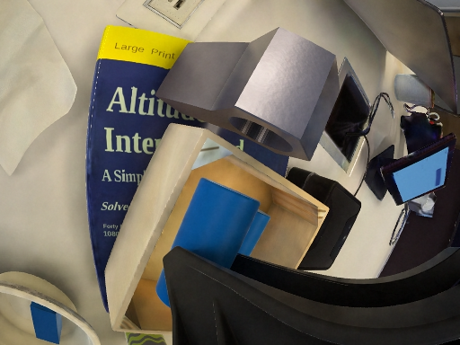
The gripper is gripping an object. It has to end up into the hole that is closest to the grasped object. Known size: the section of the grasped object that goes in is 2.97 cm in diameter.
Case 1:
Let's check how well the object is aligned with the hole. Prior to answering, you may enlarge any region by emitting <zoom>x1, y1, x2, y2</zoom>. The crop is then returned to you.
<zoom>130, 60, 330, 260</zoom>
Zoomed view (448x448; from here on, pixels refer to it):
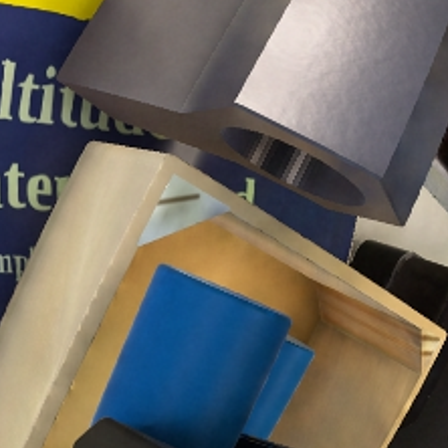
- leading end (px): (226, 289)
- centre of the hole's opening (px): (292, 168)
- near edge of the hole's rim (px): (301, 150)
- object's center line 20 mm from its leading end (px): (187, 379)
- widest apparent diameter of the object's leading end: 146 px
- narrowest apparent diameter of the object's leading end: 4 px
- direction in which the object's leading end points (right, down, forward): [0.39, -0.92, 0.04]
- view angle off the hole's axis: 77°
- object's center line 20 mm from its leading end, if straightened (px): (182, 376)
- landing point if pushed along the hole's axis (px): (290, 165)

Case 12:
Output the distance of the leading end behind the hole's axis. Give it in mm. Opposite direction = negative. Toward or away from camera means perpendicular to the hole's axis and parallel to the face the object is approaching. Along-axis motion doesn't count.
-2.3

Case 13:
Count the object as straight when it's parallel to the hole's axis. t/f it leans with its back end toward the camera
true

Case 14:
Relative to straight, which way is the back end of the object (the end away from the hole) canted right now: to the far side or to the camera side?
Camera side

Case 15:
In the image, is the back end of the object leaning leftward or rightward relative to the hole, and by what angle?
Rightward, 4°
